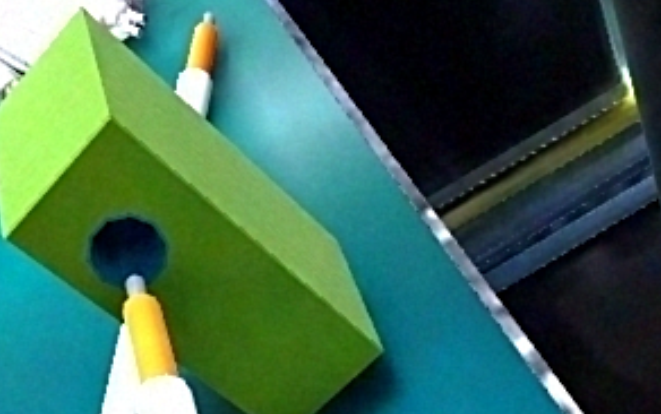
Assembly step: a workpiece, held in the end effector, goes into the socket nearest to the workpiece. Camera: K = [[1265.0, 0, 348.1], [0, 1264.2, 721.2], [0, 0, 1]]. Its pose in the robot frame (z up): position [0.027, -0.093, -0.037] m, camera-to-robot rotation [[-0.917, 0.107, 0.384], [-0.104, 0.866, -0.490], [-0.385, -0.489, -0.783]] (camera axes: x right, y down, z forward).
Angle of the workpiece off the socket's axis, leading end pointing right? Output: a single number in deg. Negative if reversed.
0
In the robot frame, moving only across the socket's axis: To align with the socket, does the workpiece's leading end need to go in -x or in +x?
-x
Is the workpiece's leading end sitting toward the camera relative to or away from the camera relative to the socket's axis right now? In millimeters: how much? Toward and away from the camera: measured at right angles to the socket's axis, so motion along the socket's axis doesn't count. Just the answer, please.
Away, 3.8 mm
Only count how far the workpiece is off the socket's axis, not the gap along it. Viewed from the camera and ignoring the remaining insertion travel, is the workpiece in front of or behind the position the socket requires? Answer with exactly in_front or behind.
behind
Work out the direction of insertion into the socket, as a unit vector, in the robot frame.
[0.36, -0.93, 0.00]
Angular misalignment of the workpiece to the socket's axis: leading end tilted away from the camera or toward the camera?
Toward
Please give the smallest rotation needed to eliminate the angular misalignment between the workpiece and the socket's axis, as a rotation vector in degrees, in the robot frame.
[3, 1, 1]
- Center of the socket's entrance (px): (128, 252)
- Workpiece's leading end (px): (134, 281)
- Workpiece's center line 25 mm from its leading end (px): (162, 395)
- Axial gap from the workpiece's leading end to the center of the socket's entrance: 1.5 mm
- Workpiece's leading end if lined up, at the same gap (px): (129, 257)
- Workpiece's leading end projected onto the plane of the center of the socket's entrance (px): (133, 275)
